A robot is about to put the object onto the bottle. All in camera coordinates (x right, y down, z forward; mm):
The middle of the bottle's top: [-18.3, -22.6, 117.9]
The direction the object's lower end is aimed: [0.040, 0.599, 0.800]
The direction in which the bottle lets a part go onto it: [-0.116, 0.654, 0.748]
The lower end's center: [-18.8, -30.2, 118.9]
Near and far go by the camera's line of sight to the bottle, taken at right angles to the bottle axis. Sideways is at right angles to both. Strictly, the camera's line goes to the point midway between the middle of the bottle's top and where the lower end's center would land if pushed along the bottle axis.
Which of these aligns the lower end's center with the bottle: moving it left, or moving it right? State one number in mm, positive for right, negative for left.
0
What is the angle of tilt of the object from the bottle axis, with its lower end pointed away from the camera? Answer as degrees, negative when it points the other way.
3
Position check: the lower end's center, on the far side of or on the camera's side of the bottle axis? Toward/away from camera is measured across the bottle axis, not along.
far side
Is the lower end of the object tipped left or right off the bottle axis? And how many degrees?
right, 9 deg
